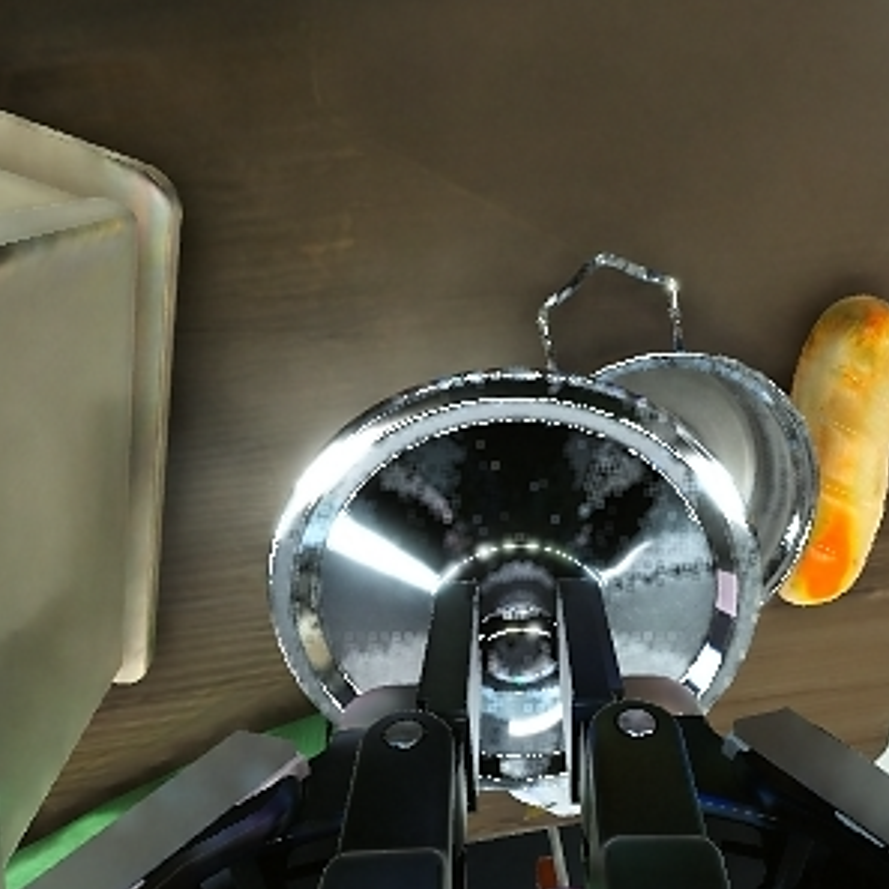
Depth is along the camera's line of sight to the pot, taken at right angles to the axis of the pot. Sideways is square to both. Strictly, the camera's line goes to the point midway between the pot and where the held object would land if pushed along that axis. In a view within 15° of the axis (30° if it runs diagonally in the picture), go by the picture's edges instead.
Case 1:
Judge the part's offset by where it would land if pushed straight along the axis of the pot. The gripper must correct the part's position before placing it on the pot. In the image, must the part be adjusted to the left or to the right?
To the right
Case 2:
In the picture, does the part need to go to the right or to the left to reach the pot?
It needs to go to the right.
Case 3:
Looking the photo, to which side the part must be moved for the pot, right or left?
Right
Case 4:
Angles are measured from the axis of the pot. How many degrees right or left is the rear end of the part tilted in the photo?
5° left.
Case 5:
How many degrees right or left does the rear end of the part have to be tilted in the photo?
5° right.
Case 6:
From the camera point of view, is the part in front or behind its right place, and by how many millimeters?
In front, 30.7 mm
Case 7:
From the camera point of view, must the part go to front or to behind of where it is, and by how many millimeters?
To behind, 30.7 mm
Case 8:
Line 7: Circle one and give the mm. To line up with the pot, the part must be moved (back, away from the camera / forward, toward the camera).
Back, away from the camera, 30.7 mm
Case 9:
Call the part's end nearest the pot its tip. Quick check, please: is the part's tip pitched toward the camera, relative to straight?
No
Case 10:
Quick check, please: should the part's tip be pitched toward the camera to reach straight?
Yes
